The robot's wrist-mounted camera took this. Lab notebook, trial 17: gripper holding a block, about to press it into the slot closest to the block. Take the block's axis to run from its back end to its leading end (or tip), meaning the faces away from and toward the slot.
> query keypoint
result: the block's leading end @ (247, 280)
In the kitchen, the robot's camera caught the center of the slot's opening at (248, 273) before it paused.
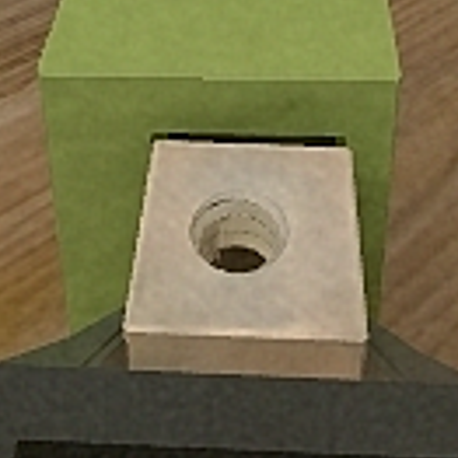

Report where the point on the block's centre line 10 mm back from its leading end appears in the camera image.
(245, 339)
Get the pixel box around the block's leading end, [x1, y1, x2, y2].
[154, 137, 351, 401]
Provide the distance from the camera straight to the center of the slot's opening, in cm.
17.6 cm
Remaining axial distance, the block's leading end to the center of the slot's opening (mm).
5.7 mm
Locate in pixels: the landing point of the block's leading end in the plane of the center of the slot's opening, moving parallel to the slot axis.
(248, 250)
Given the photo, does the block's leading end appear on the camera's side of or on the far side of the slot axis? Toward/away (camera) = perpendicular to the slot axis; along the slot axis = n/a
camera's side
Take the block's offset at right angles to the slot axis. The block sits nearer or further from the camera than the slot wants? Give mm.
Nearer, 5.6 mm.
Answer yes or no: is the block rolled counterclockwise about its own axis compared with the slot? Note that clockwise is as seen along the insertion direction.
no
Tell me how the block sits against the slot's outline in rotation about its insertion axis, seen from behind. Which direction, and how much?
Clockwise, 2 degrees
